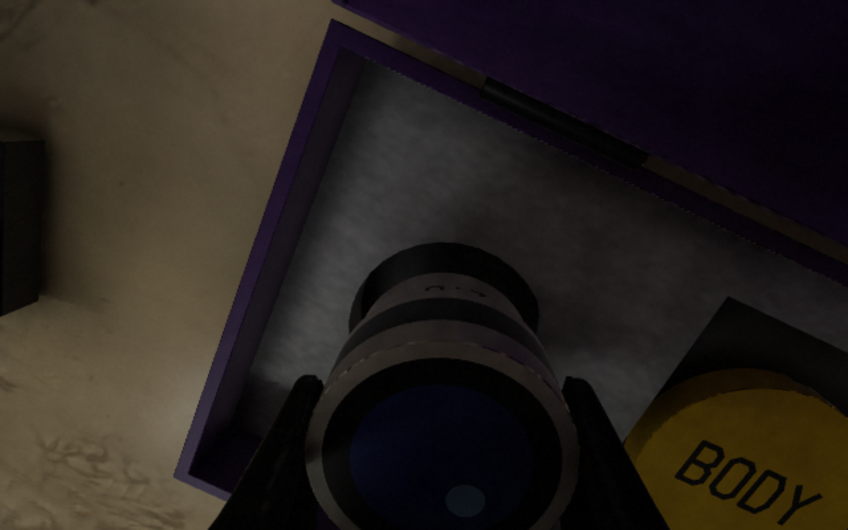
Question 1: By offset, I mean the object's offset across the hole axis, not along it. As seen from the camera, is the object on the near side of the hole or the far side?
far

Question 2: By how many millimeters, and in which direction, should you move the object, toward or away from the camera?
3 mm toward the camera

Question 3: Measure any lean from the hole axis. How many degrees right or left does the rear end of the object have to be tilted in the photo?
3.8° left.

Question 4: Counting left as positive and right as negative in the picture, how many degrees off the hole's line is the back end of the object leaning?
-3.8°
